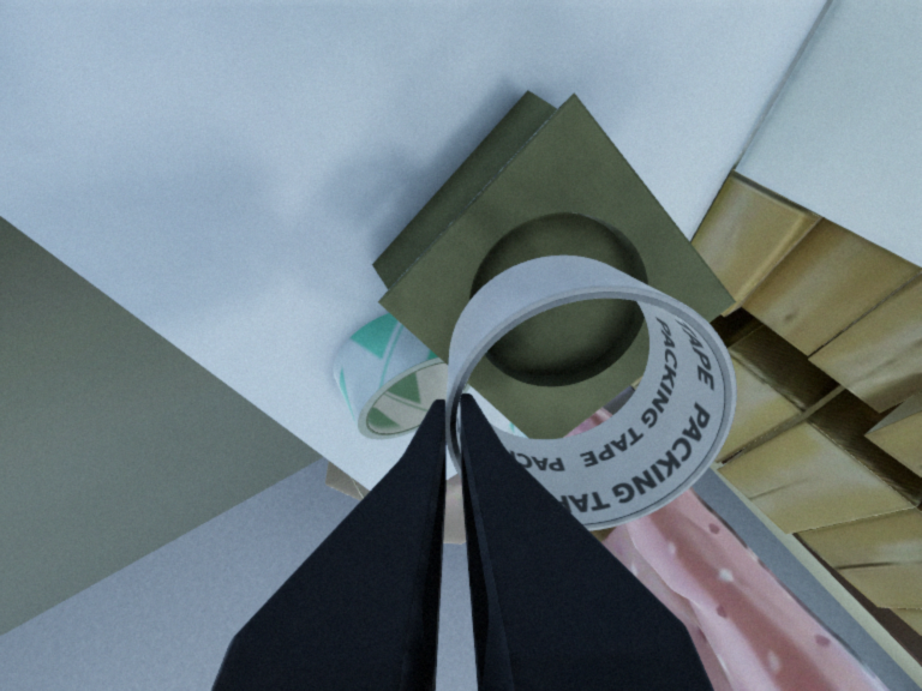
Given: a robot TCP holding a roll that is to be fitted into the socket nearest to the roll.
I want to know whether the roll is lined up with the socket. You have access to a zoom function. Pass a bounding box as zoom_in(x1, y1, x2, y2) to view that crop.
zoom_in(300, 150, 750, 600)
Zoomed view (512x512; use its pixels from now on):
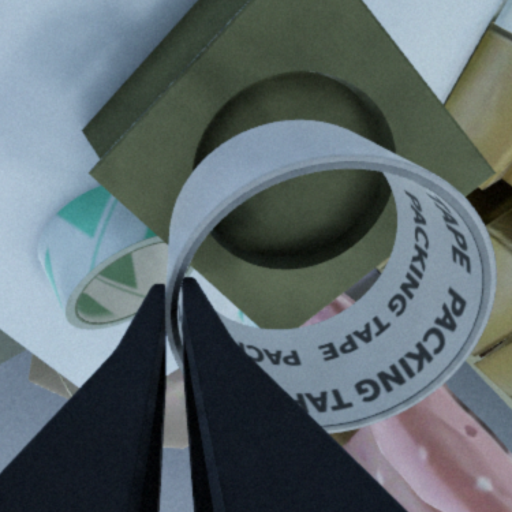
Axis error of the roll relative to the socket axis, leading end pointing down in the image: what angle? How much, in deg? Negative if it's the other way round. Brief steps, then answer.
Leading end at (286, 239)
30 mm back along its center line: (310, 282)
If it were straight, that would be at (310, 279)
The difference has a component of 3.3 px down in the image
At about 3.11 px/mm, that's 3.3 / 3.11 = 1.1 mm
Its back end leans asin(1.1 / 30) = 2° that way, so its leading end points up in the image
So: -2
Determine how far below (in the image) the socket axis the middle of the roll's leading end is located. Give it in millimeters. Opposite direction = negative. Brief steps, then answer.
Leading end at (286, 239), socket at (293, 178)
Gap along the axis ≈ 33.6 mm
Pushed straight in, it lands at (269, 208)
Its miss has a component of 30.4 px down in the image
Scale that way ≈ 2.29 px/mm
Offset = 30.4 / 2.29 = 13.3 mm
So: 13.3
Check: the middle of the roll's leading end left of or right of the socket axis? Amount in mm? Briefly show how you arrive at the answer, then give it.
Leading end at (286, 239), socket at (293, 178)
Gap along the axis ≈ 33.6 mm
Pushed straight in, it lands at (269, 208)
Its miss has a component of 21.8 px left
Scale that way ≈ 2.38 px/mm
Offset = 21.8 / 2.38 = 9.2 mm
So: left, 9.2 mm
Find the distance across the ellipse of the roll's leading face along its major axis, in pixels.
241 px
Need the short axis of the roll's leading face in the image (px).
211 px
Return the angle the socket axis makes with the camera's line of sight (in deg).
20 deg
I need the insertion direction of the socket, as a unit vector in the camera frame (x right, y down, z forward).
[0.00, -0.35, 0.94]
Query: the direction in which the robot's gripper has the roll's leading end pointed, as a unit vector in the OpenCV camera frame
[0.00, -0.38, 0.92]
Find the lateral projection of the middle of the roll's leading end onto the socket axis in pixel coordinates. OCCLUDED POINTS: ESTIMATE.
(317, 203)
